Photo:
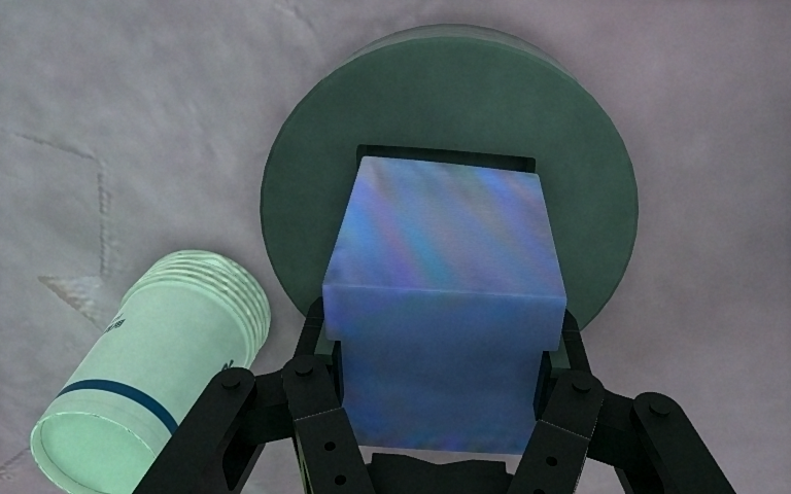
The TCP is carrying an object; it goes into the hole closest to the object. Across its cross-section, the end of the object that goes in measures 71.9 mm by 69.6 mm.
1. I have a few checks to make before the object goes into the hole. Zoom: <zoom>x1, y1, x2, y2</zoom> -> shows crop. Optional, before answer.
<zoom>220, 0, 610, 390</zoom>
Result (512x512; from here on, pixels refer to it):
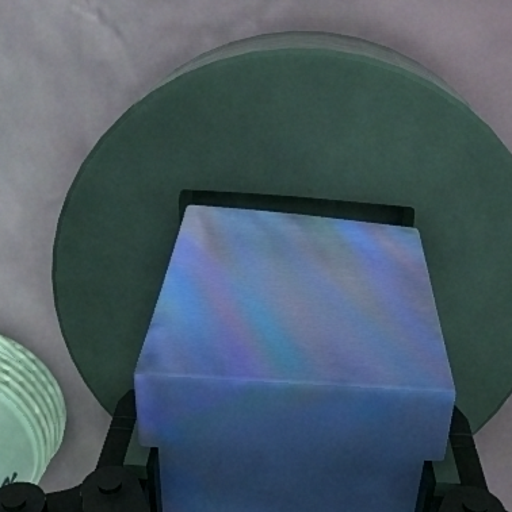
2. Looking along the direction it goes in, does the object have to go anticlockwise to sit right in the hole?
Yes
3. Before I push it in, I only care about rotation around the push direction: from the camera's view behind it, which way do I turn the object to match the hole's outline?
Counterclockwise
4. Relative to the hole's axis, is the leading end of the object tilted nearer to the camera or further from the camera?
Nearer
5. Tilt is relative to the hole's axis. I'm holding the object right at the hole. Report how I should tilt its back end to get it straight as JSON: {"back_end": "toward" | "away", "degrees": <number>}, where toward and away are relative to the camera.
{"back_end": "toward", "degrees": 5}
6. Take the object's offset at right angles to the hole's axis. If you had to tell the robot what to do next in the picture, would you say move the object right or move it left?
I'd say move it left.
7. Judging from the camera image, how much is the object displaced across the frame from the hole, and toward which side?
0.8 mm toward the right
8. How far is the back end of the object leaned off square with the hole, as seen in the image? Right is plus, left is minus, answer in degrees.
2°
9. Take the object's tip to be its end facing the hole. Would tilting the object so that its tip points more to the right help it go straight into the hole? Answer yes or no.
yes
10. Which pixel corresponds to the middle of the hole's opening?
(291,307)
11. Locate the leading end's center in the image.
(293,317)
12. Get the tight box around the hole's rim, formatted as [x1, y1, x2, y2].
[179, 189, 422, 412]
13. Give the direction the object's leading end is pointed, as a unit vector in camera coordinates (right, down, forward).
[0.08, -0.54, 0.84]
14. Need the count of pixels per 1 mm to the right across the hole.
3.1
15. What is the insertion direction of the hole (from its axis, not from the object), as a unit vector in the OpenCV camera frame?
[0.10, -0.46, 0.88]
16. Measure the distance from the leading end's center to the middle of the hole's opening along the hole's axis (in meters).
0.0064
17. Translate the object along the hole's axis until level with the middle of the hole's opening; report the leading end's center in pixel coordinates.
(294,308)
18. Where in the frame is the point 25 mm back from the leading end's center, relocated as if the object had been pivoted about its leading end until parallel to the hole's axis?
(291,357)
